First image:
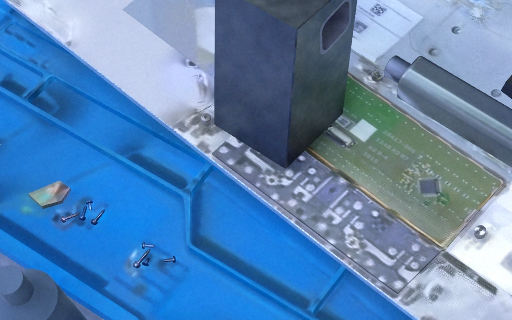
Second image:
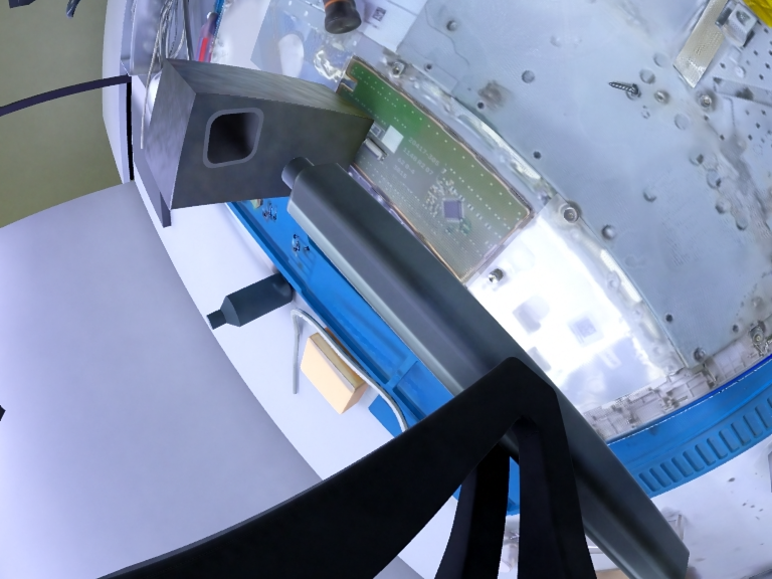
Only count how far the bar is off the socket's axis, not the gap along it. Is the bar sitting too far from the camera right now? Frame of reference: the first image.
Yes

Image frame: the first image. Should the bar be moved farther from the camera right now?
No

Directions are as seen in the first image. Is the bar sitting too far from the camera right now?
Yes

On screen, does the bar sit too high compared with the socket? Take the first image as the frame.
No

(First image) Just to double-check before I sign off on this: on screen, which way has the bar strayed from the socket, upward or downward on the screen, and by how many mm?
Downward, 3.2 mm

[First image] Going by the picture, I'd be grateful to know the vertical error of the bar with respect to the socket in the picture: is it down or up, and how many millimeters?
Down, 3.2 mm

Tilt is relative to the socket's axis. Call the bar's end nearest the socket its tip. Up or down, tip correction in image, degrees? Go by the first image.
Down 2°

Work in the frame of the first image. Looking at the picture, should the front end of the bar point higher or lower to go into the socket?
lower
